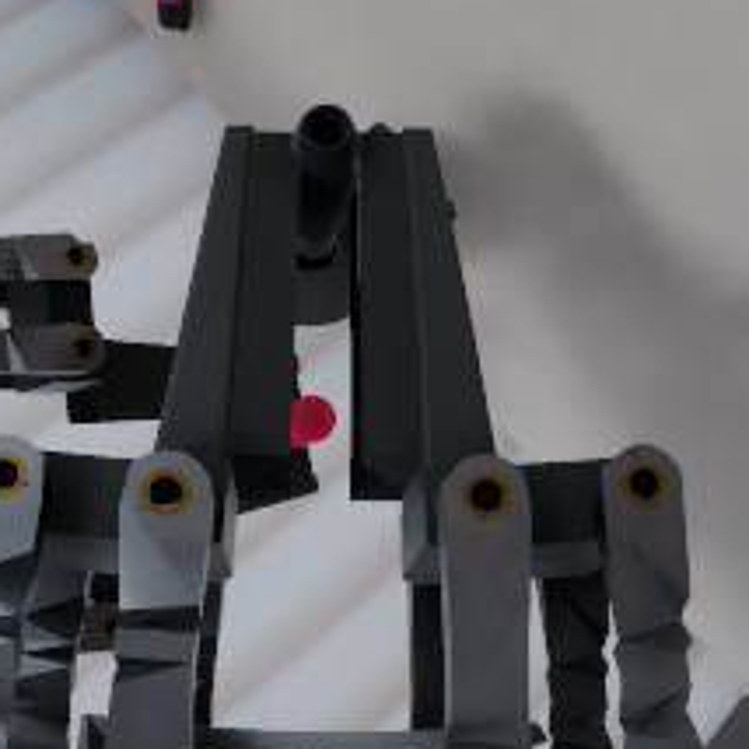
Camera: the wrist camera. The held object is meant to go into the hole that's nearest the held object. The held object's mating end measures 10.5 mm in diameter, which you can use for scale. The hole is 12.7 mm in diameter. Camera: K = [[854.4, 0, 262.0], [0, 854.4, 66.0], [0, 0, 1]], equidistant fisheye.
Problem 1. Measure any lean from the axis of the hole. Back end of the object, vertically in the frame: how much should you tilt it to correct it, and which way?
15°, down
